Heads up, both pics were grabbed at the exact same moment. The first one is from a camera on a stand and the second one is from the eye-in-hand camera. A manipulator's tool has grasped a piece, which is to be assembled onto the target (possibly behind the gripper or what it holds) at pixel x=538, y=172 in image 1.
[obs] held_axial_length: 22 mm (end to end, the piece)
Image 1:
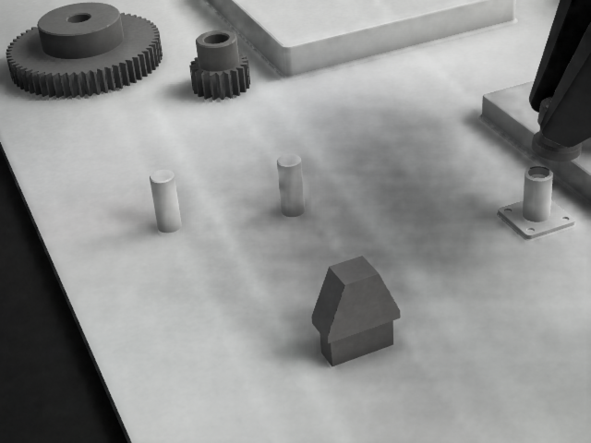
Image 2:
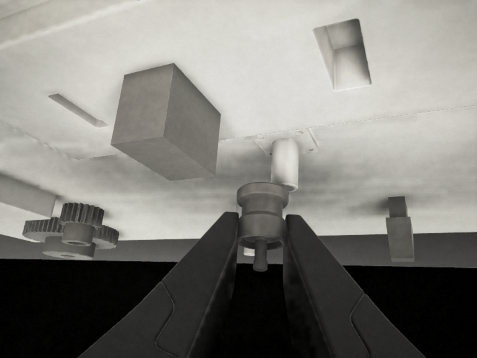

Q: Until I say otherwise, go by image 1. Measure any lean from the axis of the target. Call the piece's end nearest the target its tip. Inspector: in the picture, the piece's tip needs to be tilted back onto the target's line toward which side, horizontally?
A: Right
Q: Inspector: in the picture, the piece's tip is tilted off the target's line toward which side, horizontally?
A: Left
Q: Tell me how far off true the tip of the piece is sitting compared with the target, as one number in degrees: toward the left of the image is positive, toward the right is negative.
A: 5.8°
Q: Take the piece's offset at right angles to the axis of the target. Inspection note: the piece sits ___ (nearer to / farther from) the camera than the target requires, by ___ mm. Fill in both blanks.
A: Farther from, 8 mm
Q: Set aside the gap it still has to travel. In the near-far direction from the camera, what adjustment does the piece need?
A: Move it nearer the camera.
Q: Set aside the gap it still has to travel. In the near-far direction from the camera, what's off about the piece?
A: It's too far from the camera.
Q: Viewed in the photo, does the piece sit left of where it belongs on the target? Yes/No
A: No
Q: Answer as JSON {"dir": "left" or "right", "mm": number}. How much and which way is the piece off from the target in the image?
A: {"dir": "right", "mm": 4}
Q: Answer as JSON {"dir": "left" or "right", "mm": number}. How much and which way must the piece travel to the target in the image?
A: {"dir": "left", "mm": 4}
